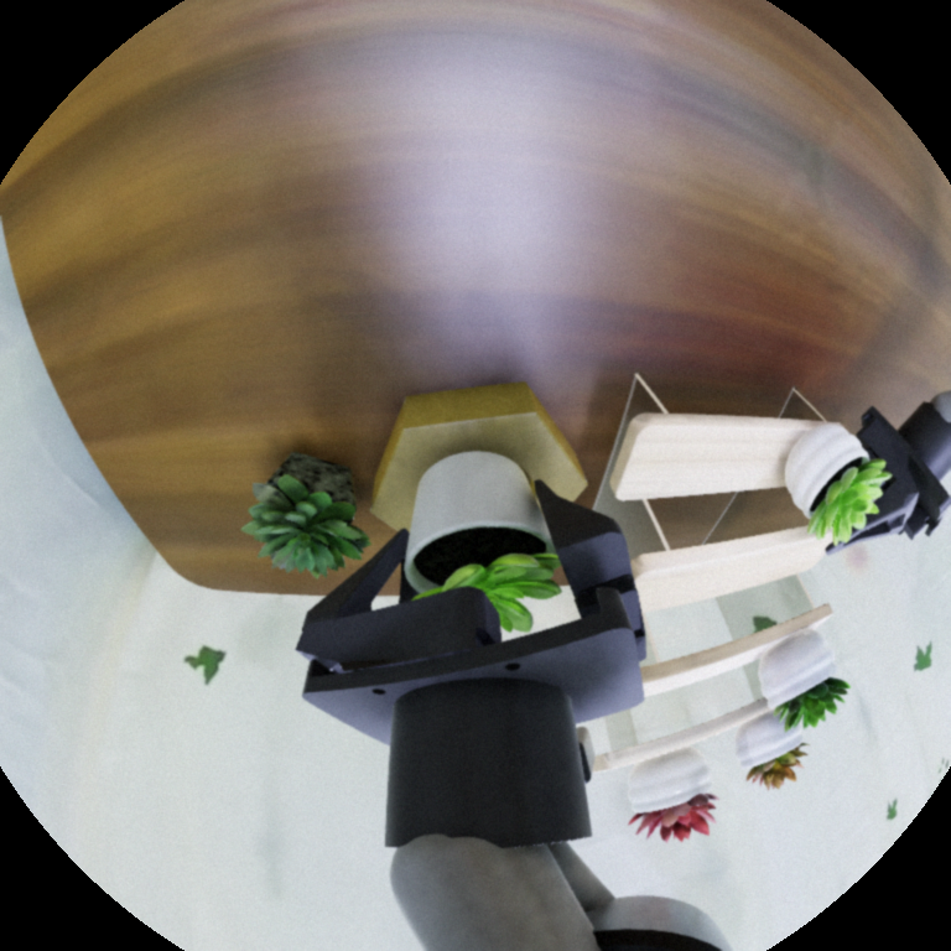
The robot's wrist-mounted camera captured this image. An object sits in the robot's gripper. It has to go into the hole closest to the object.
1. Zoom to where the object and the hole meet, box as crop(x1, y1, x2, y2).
crop(300, 350, 570, 620)
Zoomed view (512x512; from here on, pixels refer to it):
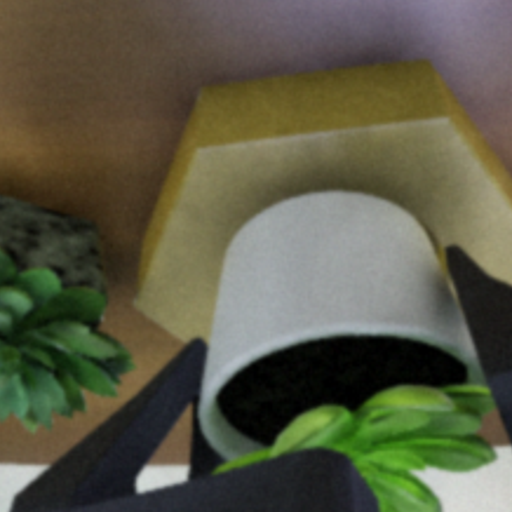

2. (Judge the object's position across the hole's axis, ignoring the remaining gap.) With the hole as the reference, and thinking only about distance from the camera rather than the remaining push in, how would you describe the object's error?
Closer to the camera than the target

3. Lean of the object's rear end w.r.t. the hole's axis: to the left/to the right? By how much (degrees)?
0°

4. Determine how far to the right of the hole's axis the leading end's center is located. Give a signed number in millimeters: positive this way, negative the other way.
-3.3
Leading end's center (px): (328, 267)
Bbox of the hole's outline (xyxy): [234, 203, 446, 348]
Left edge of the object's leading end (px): (226, 279)
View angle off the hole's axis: 48°

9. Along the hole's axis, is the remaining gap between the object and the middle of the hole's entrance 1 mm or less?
No
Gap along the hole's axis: 10.7 mm
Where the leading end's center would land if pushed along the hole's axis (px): (325, 241)
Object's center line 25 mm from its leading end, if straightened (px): (336, 336)
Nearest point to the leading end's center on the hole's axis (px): (344, 309)
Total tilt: 0°
